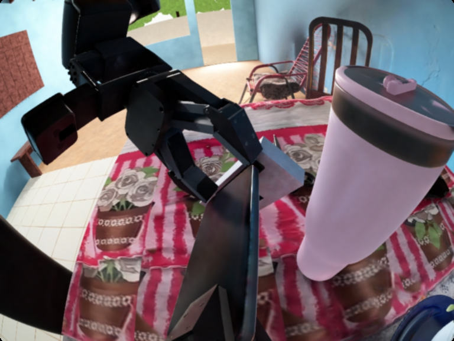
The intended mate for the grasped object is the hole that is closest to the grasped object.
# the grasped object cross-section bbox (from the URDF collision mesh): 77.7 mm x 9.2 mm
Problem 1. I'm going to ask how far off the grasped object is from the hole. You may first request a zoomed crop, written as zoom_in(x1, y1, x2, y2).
zoom_in(150, 110, 340, 300)
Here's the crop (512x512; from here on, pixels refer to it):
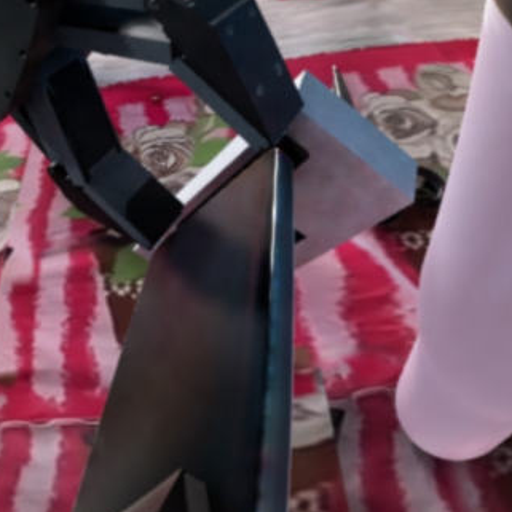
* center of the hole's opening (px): [234, 196]
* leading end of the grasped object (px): [218, 203]
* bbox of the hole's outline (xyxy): [177, 137, 308, 241]
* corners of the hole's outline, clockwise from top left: [177, 224], [277, 137], [308, 160], [202, 241]
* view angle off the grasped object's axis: 36°
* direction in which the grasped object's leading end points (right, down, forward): [0.13, -0.51, 0.85]
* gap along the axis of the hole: 12.5 mm
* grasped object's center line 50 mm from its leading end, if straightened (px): [171, 305]
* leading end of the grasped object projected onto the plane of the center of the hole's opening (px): [227, 182]
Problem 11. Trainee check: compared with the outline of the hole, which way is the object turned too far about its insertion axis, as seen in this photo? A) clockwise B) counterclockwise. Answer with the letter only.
A
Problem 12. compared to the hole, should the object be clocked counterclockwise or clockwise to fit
counterclockwise
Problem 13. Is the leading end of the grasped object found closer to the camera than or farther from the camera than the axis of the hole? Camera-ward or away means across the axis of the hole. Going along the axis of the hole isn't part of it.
closer
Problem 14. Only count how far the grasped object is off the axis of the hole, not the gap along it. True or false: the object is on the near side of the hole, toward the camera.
True
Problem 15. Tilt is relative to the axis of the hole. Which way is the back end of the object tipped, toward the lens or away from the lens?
Toward the lens
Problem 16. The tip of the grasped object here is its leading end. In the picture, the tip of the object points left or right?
left
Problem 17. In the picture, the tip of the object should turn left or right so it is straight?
right
